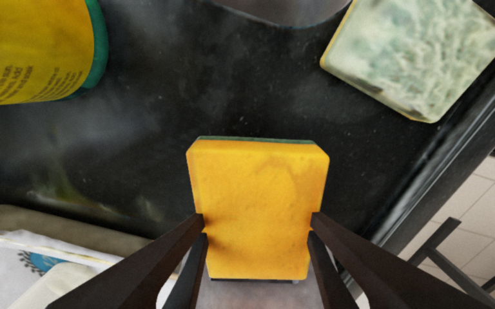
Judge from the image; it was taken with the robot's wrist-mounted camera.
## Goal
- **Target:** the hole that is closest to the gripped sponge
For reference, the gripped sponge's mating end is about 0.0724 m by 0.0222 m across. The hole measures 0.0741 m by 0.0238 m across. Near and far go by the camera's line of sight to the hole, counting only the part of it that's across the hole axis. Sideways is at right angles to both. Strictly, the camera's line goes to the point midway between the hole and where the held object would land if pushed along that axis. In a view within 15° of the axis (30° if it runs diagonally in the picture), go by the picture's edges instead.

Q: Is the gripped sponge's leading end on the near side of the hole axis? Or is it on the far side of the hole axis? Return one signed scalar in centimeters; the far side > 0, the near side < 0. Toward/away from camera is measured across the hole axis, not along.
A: -0.26

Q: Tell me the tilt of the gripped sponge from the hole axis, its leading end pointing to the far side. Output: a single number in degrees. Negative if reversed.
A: -13.7

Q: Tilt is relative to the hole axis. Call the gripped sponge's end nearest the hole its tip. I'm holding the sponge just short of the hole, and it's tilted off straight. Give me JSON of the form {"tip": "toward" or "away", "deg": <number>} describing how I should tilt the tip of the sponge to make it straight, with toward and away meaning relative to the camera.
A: {"tip": "away", "deg": 13.7}

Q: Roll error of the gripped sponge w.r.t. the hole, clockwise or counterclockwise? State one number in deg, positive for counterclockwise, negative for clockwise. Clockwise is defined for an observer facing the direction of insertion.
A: -0.6

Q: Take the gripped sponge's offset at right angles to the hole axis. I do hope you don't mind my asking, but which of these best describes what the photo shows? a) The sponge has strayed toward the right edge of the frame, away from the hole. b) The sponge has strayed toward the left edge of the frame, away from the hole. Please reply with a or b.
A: a

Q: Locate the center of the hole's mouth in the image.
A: x=253, y=265

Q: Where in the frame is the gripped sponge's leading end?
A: x=256, y=265

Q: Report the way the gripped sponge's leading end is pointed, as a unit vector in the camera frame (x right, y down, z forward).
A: [0.01, 0.90, 0.43]

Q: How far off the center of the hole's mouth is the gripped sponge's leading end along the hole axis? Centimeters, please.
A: Can't tell exactly from this far: probably 0.90 to 2.70 cm. A closer look would settle it.

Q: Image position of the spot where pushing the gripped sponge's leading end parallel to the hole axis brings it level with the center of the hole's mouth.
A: x=255, y=269

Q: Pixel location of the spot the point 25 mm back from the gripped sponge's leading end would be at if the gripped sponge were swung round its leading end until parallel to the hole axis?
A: x=260, y=254
